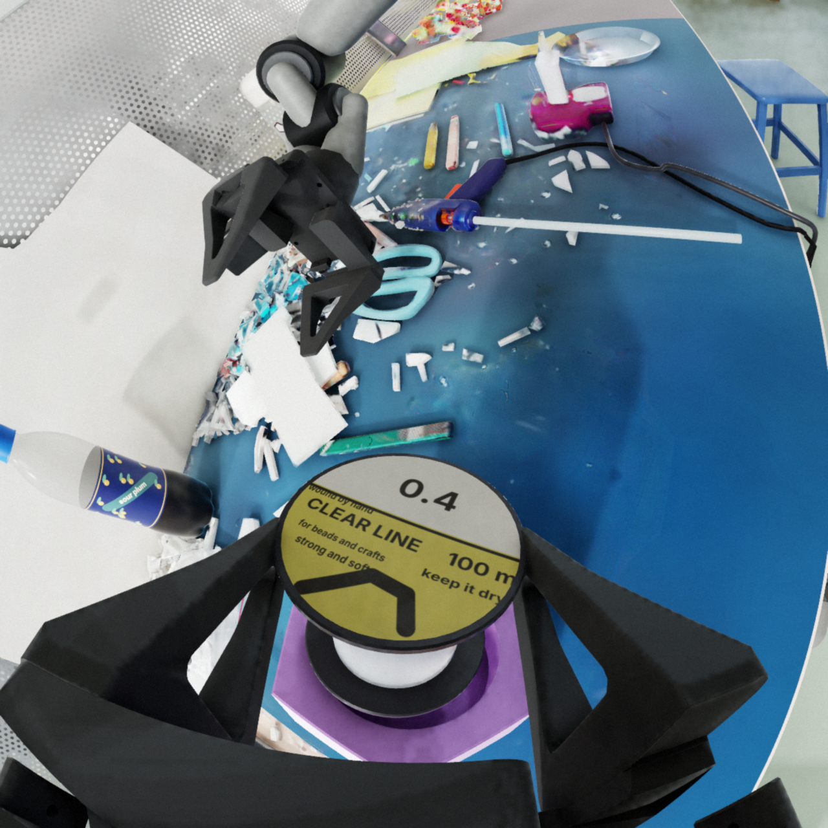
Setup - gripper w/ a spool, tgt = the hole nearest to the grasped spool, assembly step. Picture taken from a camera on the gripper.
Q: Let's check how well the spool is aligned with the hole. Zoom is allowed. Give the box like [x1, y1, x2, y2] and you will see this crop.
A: [170, 408, 590, 828]
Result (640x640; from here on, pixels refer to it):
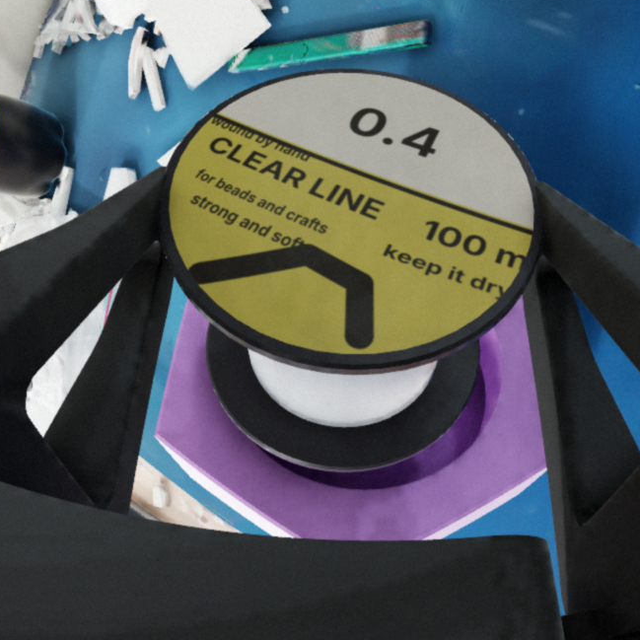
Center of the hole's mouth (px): (363,358)
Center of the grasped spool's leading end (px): (343,345)
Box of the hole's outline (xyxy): [223, 247, 502, 488]
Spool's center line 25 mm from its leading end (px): (346,298)
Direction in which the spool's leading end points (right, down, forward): [-0.06, 0.84, 0.54]
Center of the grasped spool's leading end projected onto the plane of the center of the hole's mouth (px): (343,357)

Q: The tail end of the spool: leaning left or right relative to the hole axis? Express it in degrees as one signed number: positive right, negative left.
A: 1
